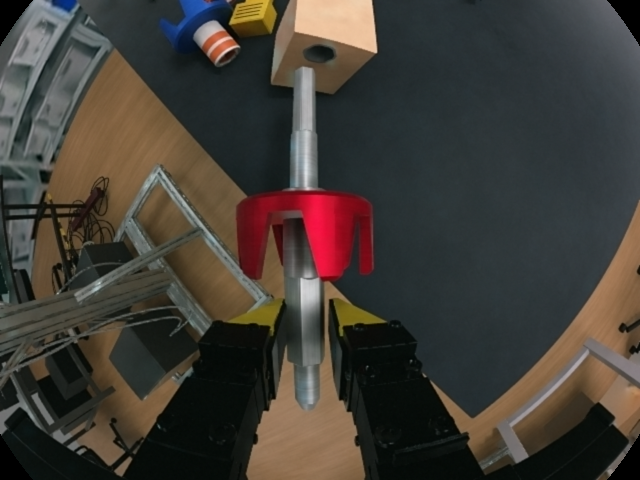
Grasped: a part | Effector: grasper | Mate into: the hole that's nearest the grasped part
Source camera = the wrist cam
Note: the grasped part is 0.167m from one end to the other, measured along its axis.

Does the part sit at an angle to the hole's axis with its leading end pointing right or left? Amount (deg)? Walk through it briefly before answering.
Leading end at (304, 71)
50 mm back along its center line: (303, 159)
If it were straight, that would be at (301, 162)
The difference has a component of 2.8 px right
At about 2.2 px/mm, that's 2.8 / 2.2 = 1.3 mm
Its tail end leans asin(1.3 / 50) = 1° that way, so its leading end points left
Final answer: left, 1°
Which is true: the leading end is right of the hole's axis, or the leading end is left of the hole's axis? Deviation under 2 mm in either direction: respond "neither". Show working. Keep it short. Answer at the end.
Leading end at (304, 71), hole at (319, 54)
Gap along the axis ≈ 11.9 mm
Pushed straight in, it lands at (305, 54)
Its miss has a component of 13.9 px left
Scale that way ≈ 1.91 px/mm
Offset = 13.9 / 1.91 = 7.3 mm
Final answer: left
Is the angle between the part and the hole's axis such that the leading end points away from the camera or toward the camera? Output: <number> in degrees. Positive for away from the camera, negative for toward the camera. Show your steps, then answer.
If it were straight, the part would be seen about 57° from end-on
It's seen about 51° from end-on
Its tail end leans 57 - 51 = 6° toward the camera, so its leading end points away from the camera
Final answer: 6
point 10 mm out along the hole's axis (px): (319, 68)
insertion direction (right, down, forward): [0.02, -1.00, -0.08]
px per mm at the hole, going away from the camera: 1.0
